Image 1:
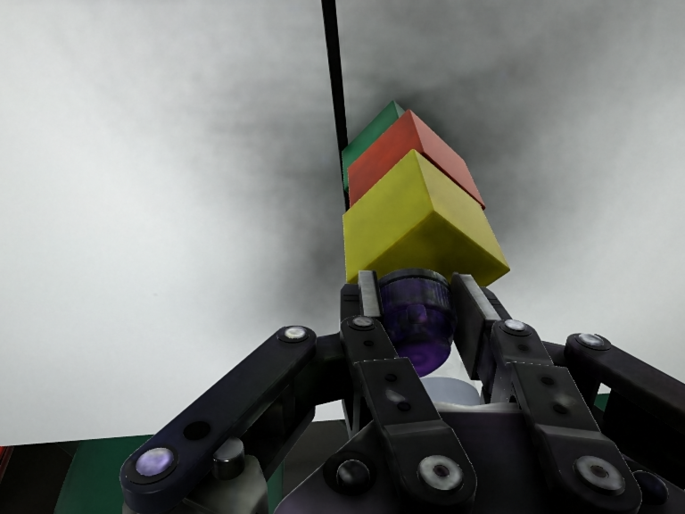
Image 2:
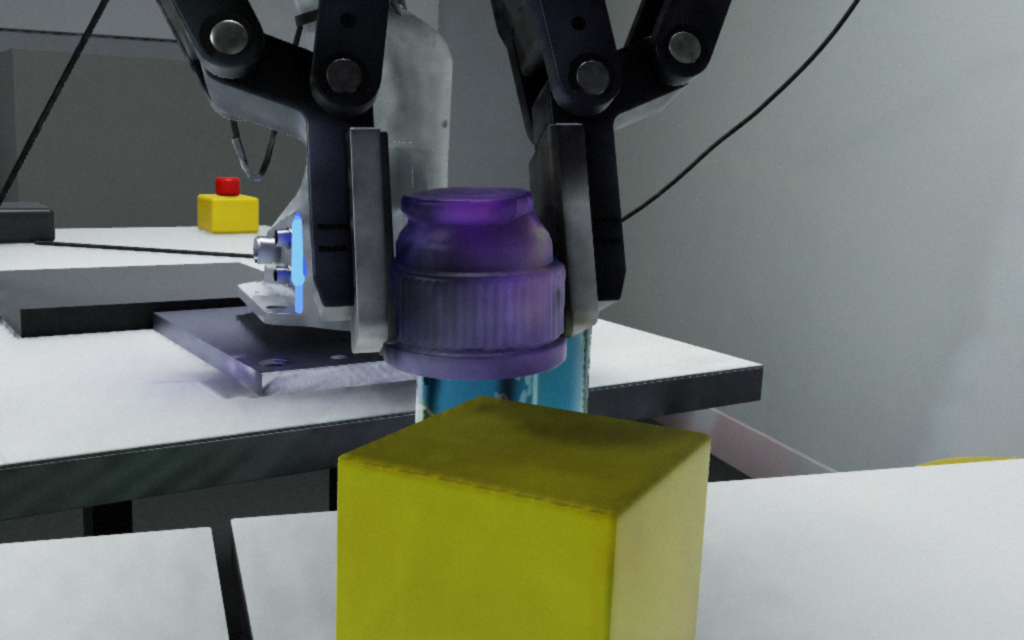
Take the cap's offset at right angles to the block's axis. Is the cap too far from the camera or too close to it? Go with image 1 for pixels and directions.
Too close to the camera, by 7.3 mm.
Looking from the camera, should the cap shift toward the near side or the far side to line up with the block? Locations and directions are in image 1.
Far side
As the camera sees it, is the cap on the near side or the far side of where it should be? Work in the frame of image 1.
the near side
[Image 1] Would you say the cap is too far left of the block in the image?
Yes
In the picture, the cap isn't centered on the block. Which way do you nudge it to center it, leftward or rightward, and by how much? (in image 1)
Rightward, 8.8 mm
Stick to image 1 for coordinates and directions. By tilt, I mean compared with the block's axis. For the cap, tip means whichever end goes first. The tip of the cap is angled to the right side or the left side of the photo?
It is angled to the right side.
